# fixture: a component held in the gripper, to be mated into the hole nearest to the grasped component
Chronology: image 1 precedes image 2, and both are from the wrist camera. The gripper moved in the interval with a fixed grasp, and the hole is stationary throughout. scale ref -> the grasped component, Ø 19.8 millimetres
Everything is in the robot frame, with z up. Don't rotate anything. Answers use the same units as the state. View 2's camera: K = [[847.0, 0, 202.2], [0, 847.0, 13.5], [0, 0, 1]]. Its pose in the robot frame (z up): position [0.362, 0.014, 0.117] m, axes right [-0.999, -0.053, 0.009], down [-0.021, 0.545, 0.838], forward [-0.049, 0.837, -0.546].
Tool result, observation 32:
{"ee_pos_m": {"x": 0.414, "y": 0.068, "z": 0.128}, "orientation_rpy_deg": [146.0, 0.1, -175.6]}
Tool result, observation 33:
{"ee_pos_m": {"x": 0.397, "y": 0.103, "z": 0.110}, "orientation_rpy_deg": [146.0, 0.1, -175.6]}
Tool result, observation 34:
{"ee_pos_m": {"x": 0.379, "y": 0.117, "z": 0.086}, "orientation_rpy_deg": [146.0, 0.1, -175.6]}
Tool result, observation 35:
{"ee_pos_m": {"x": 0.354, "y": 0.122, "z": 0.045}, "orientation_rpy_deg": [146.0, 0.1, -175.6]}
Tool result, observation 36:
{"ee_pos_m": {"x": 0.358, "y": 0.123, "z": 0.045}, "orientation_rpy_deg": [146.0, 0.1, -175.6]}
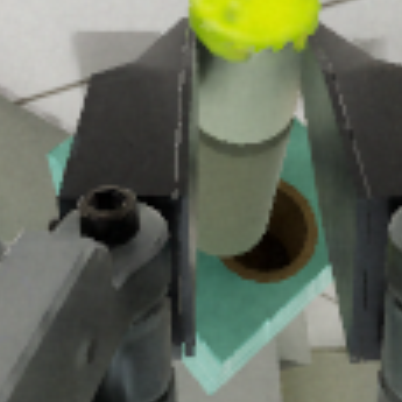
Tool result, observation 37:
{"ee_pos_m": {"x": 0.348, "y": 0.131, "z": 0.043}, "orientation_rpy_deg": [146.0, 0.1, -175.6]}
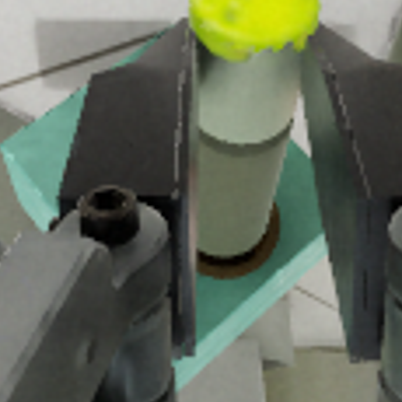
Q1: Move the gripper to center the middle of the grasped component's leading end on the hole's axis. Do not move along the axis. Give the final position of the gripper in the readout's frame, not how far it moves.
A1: {"x": 0.348, "y": 0.131, "z": 0.043}
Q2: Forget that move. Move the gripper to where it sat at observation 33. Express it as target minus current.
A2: {"x": 0.049, "y": -0.028, "z": 0.067}
